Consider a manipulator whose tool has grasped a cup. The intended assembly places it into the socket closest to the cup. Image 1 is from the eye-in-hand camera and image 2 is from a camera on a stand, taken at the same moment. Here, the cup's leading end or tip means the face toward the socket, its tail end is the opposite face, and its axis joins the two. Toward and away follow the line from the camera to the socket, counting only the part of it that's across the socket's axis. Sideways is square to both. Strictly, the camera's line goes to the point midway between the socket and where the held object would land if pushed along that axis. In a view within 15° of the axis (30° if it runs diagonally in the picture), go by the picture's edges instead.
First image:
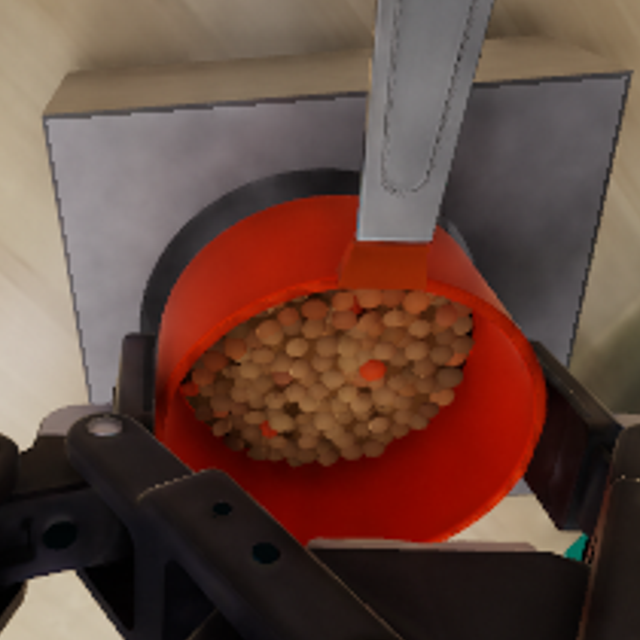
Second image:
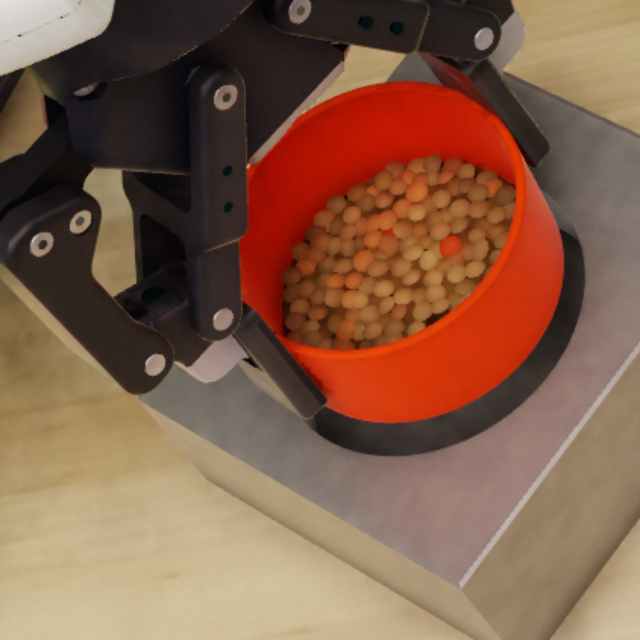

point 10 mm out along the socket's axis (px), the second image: [411, 287]
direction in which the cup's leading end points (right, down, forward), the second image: [0.36, 0.53, 0.76]
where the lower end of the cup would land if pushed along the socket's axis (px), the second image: [428, 302]

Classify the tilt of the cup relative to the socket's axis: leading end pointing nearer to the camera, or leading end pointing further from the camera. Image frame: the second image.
further

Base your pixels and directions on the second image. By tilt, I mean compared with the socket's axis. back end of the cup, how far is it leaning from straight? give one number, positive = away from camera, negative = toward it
-3°
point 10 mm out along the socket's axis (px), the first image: [314, 355]
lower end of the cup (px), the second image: [418, 288]

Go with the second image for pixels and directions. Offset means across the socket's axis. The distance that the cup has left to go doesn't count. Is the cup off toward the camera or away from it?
away

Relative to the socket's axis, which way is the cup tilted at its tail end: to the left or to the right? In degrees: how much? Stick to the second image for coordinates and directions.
2° right

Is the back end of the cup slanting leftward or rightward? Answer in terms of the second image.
It slants rightward.

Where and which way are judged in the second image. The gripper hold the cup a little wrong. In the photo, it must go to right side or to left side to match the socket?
Left side

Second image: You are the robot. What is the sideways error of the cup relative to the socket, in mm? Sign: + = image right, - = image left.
+1.1 mm
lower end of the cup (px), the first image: [319, 341]
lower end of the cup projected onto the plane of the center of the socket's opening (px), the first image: [315, 327]
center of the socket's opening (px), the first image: [308, 332]
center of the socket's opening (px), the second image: [428, 309]
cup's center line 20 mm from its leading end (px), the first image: [335, 397]
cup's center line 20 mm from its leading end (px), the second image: [390, 245]
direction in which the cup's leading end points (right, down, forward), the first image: [-0.01, -0.57, 0.82]
